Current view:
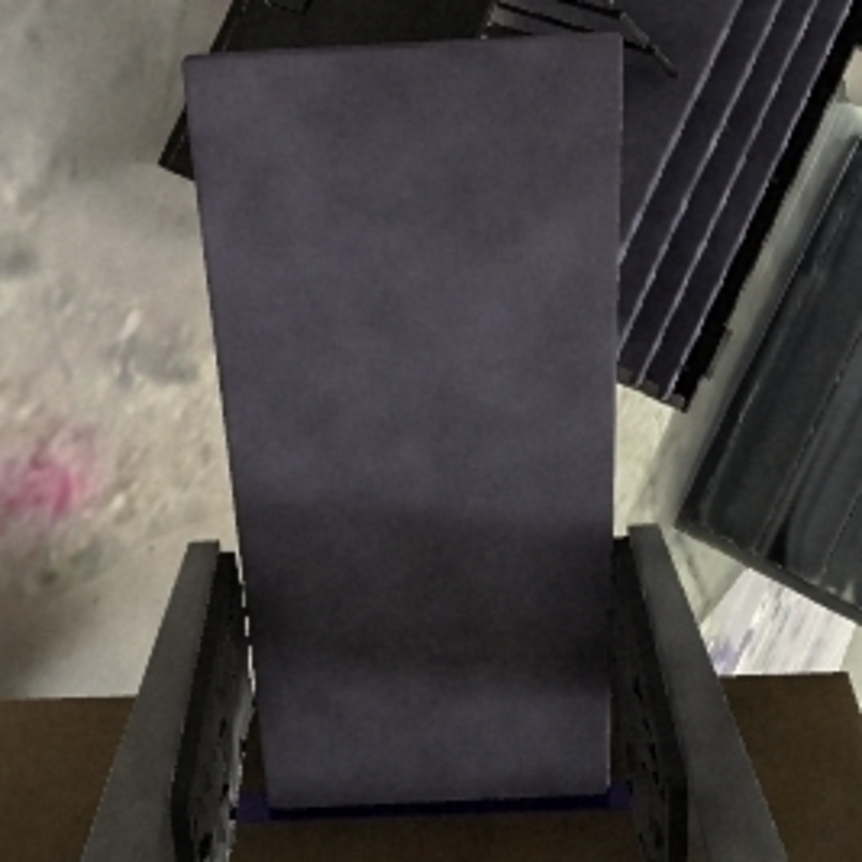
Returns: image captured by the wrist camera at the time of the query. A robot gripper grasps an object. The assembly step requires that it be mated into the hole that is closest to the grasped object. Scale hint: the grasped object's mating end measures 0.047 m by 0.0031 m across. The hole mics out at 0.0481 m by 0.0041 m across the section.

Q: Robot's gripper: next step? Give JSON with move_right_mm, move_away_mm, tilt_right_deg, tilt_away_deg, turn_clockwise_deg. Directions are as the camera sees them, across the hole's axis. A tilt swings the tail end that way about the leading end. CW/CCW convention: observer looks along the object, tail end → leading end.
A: {"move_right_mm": 0.0, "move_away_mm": 0.0, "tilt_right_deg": 0, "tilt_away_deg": -10, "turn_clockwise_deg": 1}
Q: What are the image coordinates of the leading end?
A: (438, 797)
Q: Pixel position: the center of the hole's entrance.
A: (438, 801)
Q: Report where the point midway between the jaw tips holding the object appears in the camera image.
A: (427, 616)
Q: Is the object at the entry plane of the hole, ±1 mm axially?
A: yes
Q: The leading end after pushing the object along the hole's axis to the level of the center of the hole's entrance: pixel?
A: (438, 801)
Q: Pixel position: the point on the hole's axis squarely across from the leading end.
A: (438, 797)
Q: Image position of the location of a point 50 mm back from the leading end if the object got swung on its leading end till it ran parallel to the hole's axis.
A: (428, 541)
